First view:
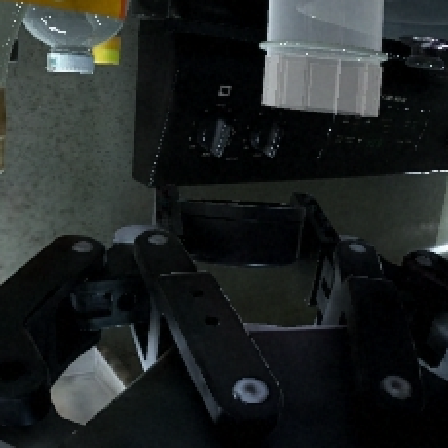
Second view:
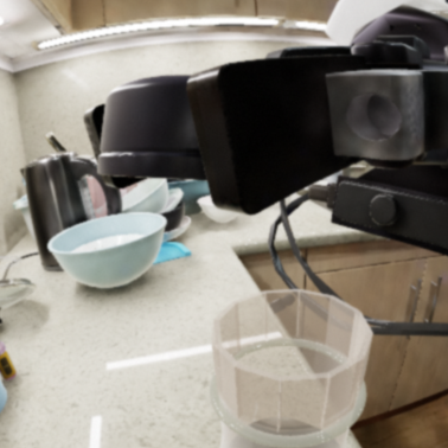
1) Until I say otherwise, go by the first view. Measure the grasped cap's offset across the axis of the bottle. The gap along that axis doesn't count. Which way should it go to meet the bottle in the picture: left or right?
Right
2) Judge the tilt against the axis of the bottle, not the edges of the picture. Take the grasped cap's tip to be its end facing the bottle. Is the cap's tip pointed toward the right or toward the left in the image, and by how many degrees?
Toward the left, 3.4°
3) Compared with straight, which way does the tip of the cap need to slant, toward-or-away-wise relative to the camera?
Toward the camera
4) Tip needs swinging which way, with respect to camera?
Toward the camera.
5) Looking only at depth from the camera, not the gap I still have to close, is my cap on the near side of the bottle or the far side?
It's on the far side.
